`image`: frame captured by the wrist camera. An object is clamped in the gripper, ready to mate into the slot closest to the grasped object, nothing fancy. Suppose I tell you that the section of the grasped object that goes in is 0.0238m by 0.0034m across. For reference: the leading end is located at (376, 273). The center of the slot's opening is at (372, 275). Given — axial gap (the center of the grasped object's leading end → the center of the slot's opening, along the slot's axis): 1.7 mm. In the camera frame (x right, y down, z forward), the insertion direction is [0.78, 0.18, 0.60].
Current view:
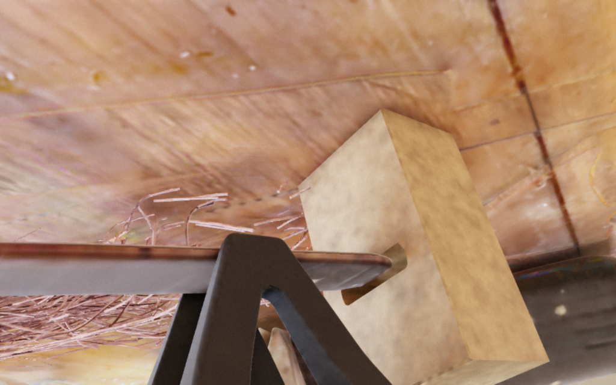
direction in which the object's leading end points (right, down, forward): [0.82, 0.08, 0.56]
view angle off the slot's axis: 46°
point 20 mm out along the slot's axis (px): (319, 268)
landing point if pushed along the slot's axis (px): (380, 274)
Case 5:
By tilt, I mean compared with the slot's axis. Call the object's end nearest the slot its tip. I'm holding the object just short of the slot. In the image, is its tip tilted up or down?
Up
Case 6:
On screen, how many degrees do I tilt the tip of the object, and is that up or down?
6°, down
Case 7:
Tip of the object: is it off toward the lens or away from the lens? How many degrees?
Toward the lens, 3°
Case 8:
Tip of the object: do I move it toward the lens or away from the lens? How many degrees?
Away from the lens, 3°
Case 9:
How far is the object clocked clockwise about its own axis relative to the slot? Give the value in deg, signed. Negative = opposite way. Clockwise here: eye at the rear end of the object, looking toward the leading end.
6
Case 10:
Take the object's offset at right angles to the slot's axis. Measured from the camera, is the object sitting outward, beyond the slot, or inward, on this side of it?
Inward
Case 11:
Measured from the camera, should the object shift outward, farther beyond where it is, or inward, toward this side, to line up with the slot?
Outward
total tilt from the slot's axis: 7°
